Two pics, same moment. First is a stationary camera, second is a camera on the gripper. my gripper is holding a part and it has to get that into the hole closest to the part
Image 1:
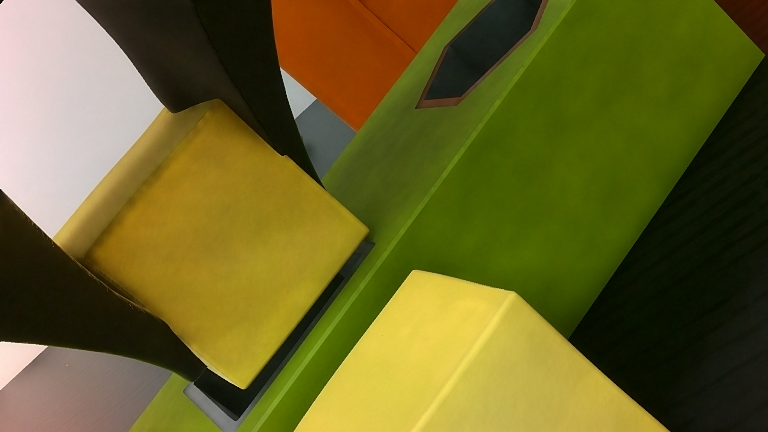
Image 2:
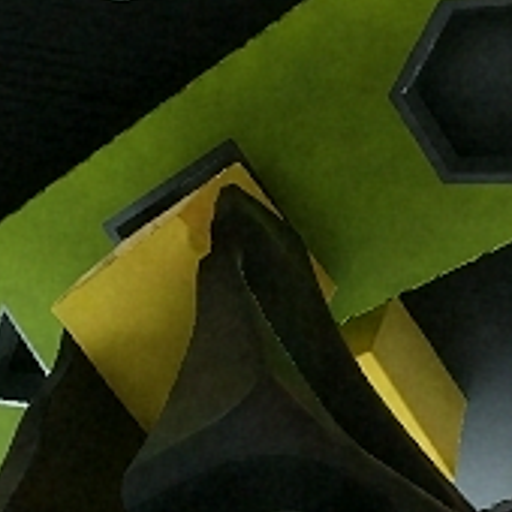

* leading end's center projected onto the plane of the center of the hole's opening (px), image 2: [231, 258]
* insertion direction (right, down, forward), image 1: [0.72, 0.61, 0.32]
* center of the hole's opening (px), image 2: [213, 257]

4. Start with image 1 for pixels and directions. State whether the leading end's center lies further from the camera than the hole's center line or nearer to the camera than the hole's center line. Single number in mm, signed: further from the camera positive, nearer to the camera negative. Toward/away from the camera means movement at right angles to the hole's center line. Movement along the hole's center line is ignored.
-1.9
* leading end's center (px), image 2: [226, 263]
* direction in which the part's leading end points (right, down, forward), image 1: [0.67, 0.64, 0.37]

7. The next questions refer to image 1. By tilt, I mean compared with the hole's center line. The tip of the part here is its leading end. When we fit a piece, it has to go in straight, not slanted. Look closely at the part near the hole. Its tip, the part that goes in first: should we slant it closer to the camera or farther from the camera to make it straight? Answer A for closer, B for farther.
A

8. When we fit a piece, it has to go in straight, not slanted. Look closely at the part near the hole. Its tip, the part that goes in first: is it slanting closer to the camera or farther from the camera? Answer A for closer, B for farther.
B
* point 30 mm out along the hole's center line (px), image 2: [153, 312]
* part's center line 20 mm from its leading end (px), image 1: [193, 226]
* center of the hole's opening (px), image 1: [272, 323]
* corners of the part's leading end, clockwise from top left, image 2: [123, 240], [241, 156], [337, 287], [213, 358]
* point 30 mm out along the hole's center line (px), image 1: [141, 221]
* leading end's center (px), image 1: [275, 297]

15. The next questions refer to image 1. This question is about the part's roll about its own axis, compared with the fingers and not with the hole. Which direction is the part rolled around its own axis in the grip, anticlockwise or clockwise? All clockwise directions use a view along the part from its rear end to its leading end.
clockwise

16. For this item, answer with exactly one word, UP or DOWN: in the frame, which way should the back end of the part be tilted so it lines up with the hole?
DOWN

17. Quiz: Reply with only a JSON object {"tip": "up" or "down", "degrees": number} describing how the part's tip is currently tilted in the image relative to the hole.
{"tip": "down", "degrees": 2}
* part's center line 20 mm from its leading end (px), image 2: [196, 303]
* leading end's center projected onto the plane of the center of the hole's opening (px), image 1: [288, 307]
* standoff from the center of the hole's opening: 3.1 mm
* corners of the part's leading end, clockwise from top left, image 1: [299, 217], [372, 231], [245, 393], [188, 357]
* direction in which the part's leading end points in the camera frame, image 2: [0.30, -0.32, 0.90]

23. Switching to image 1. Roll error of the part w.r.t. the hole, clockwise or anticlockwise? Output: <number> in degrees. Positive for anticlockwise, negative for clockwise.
+2

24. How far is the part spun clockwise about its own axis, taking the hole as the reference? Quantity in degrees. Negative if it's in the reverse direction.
-2

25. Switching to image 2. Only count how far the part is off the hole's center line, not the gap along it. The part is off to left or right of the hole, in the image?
Right

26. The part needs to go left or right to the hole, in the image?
Left
